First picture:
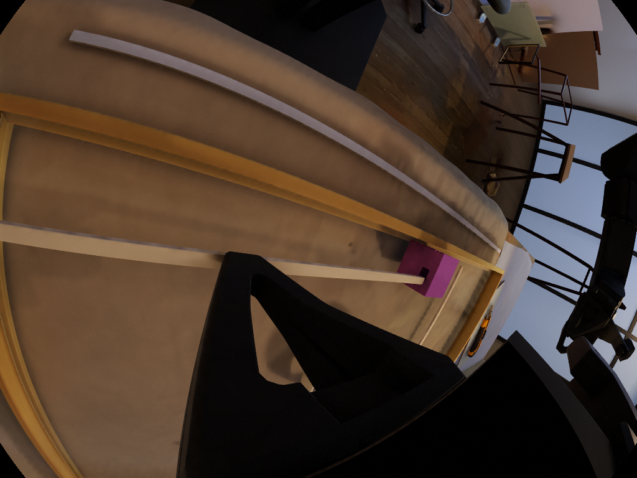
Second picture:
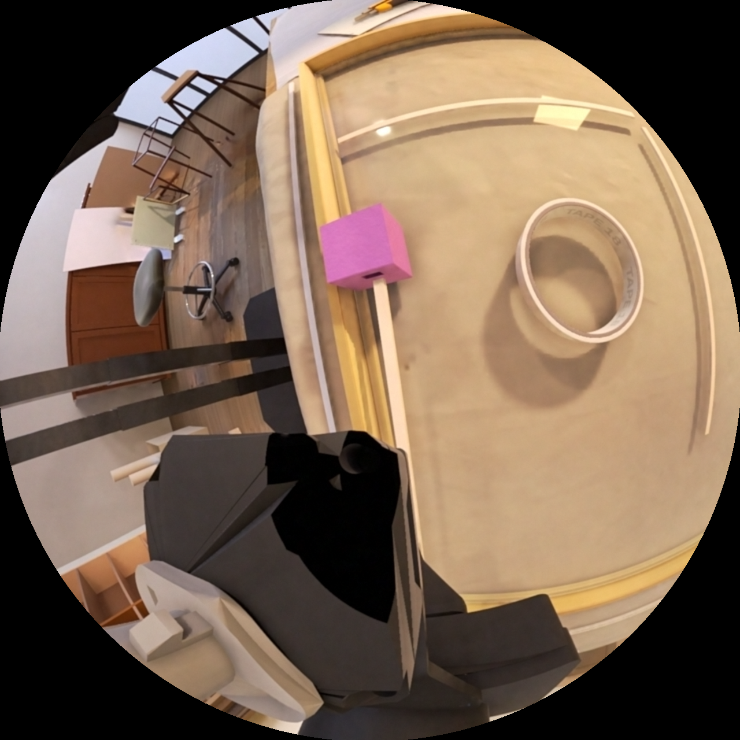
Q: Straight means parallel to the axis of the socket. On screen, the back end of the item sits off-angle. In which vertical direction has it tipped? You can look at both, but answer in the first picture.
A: Down

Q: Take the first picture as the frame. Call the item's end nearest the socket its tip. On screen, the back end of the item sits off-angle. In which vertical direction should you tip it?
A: Up

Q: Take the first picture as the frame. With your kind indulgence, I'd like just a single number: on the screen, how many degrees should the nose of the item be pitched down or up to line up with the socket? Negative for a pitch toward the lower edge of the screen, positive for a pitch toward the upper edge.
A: -3°

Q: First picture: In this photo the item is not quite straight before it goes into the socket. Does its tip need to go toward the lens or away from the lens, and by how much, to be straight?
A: Toward the lens, 4°

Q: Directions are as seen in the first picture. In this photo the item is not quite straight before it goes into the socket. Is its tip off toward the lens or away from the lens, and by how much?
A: Away from the lens, 4°

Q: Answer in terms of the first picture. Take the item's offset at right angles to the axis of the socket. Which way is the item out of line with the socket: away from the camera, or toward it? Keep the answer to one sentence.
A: It is out of line toward the camera.

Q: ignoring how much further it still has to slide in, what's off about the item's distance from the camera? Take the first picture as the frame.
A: it's too close

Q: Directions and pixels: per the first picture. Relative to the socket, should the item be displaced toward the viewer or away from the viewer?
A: Away from the viewer

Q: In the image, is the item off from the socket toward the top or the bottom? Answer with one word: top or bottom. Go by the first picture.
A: bottom

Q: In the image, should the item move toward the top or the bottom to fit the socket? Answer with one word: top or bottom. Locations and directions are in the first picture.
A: top

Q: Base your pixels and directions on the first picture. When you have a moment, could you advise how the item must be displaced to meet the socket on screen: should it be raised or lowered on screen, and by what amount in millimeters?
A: Raised, 5 mm
